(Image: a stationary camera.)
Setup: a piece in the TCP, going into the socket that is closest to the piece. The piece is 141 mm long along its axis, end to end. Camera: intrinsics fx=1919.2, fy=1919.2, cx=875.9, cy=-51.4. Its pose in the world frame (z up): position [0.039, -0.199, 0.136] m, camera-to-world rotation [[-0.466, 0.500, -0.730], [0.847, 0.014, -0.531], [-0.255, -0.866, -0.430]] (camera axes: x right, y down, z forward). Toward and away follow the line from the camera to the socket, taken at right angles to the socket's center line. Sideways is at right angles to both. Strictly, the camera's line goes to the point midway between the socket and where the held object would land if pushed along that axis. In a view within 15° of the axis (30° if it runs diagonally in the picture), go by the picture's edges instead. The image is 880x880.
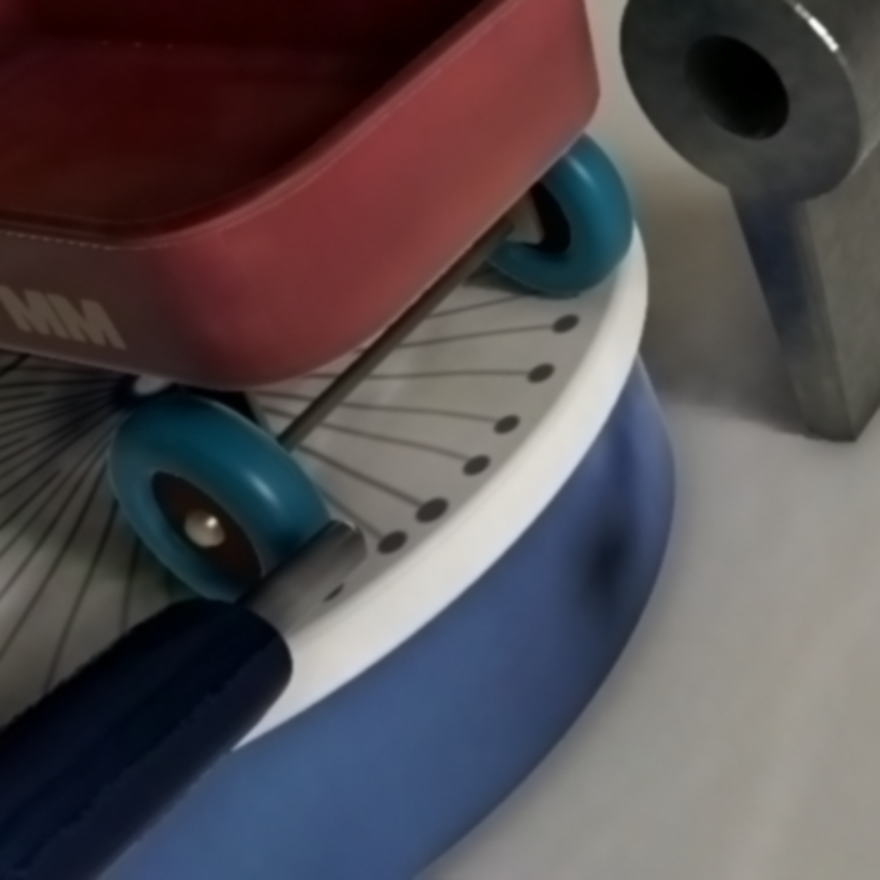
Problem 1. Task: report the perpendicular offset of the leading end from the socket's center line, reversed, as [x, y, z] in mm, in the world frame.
[0.0, -2.8, 0.4]

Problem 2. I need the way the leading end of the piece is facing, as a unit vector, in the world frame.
[-0.99, -0.01, -0.14]

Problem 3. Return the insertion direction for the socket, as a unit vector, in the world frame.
[-1.00, 0.00, 0.00]

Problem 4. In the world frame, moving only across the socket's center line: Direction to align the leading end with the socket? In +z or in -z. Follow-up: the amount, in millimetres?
0.4 mm +z

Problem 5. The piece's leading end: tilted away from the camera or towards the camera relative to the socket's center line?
away

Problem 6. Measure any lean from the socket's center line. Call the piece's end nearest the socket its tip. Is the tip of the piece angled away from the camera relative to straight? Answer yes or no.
yes

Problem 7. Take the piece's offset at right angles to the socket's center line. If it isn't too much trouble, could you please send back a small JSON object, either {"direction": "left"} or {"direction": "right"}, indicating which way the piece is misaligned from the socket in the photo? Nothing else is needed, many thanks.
{"direction": "right"}

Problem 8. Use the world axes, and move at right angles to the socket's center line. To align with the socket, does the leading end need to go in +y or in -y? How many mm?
2.8 mm -y

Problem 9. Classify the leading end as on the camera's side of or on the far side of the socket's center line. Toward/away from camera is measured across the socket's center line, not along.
camera's side

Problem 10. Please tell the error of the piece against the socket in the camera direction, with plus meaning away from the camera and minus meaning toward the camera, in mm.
-2.0 mm

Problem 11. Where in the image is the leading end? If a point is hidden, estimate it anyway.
[355, 534]

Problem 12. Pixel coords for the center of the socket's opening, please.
[736, 88]

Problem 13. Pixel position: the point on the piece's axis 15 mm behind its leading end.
[201, 669]

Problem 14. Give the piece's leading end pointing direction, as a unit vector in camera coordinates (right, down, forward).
[0.49, -0.38, 0.79]

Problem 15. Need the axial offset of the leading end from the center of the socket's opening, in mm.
59.4

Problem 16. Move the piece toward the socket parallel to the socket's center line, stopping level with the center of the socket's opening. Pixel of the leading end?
[761, 93]

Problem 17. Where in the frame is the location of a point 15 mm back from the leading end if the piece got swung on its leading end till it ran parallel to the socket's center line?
[211, 691]

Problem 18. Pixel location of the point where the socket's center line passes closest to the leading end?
[327, 523]

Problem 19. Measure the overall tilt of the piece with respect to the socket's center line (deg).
8
